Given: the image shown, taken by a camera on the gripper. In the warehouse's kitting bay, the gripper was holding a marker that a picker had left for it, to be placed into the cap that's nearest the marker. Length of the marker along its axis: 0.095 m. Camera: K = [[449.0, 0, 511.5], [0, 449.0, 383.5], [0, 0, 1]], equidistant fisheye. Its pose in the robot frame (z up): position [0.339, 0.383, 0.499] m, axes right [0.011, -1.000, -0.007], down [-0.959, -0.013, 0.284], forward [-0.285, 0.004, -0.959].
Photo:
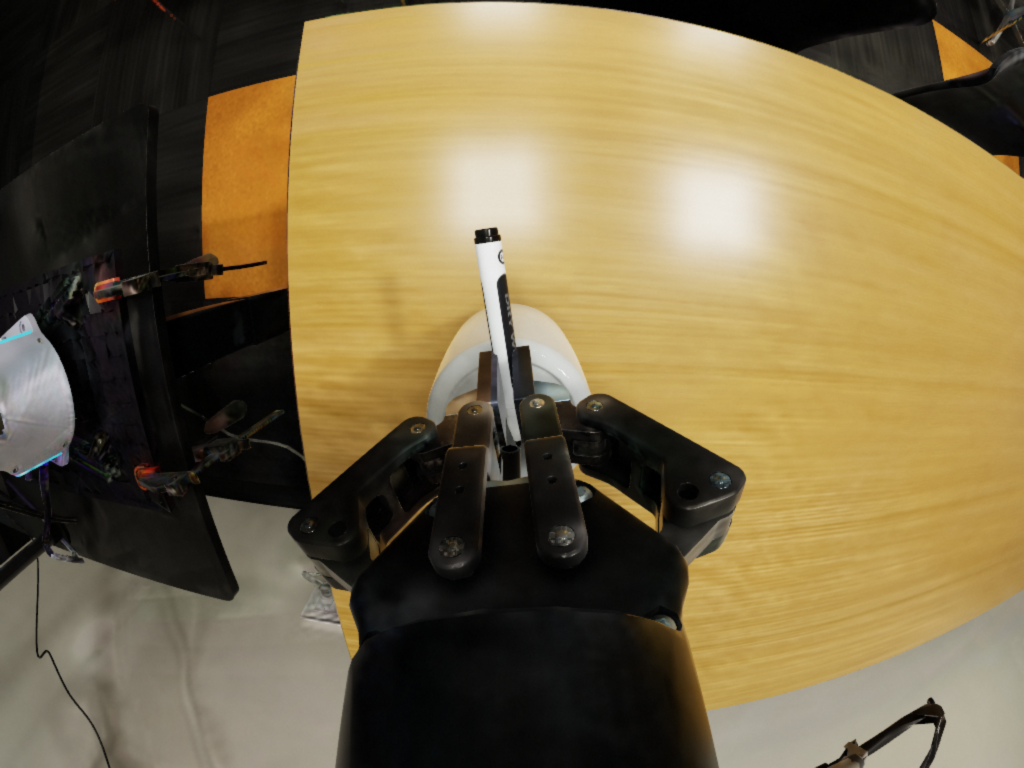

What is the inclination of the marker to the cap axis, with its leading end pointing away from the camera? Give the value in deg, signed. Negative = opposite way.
5

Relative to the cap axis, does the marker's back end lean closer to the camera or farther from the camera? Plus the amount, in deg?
Closer, 5°

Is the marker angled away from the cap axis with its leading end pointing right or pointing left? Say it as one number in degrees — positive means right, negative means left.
7

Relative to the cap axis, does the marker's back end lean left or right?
Left

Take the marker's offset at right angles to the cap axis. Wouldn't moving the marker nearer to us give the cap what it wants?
No

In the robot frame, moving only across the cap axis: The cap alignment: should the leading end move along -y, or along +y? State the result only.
+y

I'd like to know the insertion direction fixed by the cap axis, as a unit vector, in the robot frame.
[-1.00, -0.03, 0.01]

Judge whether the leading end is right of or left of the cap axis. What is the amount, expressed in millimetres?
Right, 4.3 mm

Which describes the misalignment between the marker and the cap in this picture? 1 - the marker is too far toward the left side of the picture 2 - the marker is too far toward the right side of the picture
2

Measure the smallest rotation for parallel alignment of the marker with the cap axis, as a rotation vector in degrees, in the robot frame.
[0, 5, -7]
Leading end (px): (519, 447)
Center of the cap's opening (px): (509, 448)

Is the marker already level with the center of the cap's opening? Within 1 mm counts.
No
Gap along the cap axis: 3.9 mm
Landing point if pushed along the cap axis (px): (519, 455)
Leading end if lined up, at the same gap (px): (509, 440)
